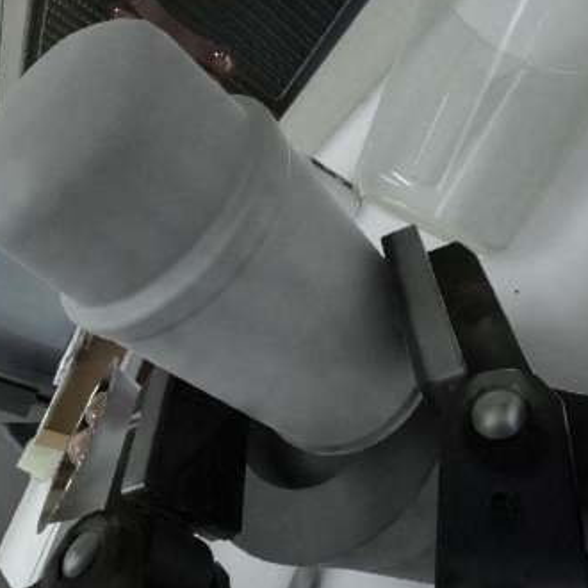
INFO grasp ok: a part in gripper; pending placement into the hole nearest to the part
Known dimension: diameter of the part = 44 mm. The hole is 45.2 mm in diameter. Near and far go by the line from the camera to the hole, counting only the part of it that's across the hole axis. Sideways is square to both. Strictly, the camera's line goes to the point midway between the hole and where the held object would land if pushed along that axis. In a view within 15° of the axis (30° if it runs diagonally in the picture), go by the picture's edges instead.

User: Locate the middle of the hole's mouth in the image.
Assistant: (305, 400)
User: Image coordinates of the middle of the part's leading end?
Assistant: (345, 359)
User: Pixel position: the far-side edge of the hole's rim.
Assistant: (257, 363)
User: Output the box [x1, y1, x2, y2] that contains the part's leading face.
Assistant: [266, 275, 438, 455]
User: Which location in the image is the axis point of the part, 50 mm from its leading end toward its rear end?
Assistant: (177, 220)
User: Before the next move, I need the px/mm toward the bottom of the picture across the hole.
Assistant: 3.9
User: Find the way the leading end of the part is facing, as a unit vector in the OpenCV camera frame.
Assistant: [0.46, 0.40, 0.79]
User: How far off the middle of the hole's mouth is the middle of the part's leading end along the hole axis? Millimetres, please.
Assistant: 12 mm
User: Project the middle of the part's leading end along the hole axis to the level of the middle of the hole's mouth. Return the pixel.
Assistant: (367, 378)
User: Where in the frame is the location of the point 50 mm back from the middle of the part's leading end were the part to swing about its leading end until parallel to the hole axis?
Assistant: (177, 217)
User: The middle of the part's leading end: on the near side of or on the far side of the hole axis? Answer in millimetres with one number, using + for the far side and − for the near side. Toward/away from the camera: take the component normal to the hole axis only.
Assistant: -12
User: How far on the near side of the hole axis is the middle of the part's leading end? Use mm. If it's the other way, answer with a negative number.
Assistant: 12
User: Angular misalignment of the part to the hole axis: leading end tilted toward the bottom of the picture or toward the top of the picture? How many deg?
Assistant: 0°
